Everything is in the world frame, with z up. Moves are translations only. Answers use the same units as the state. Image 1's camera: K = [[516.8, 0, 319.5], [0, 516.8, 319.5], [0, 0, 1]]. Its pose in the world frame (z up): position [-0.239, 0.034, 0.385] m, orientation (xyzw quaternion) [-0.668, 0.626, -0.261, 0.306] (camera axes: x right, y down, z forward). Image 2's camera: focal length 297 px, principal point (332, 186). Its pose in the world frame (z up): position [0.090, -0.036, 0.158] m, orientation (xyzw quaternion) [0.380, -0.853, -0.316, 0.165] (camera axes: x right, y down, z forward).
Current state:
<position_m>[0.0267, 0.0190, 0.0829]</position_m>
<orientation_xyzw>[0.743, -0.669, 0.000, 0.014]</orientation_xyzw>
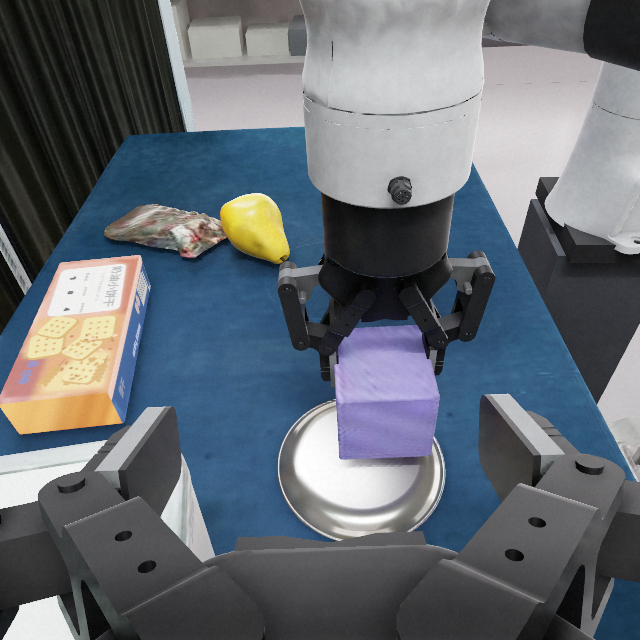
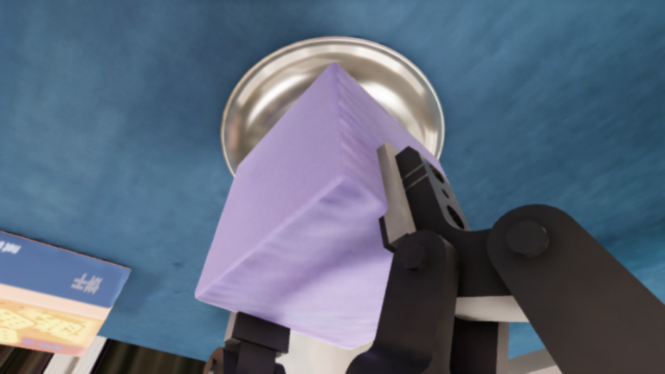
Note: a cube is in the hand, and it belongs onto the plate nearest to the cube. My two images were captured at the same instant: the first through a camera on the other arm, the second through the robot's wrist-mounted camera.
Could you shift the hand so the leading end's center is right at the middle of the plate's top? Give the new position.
[0.0106, 0.0339, 0.0581]

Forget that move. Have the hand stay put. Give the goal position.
[0.0267, 0.0190, 0.0829]
